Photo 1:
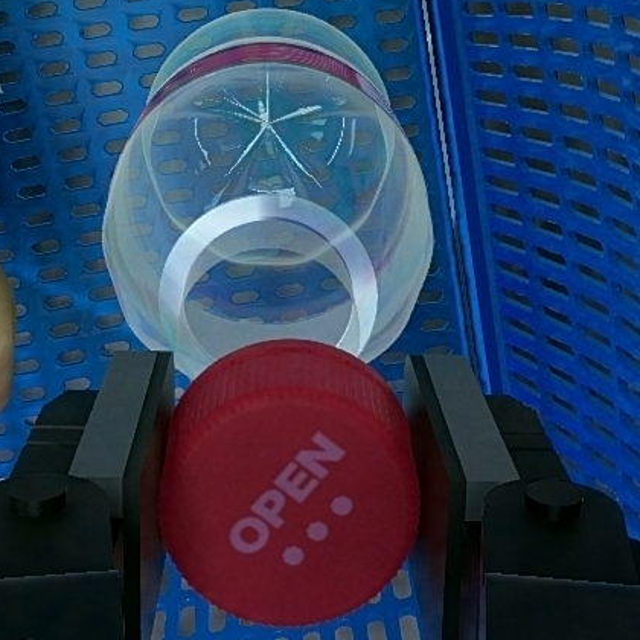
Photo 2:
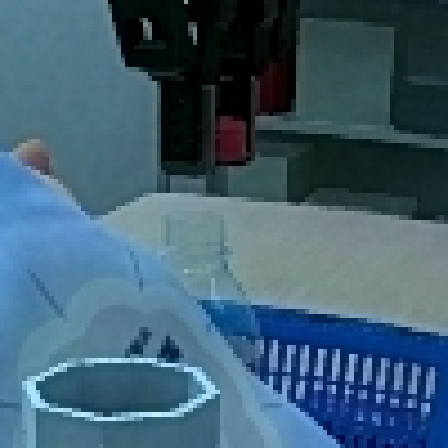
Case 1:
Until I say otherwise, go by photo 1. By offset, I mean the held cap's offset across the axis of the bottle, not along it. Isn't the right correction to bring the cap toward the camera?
Yes

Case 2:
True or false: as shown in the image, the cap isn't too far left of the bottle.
True
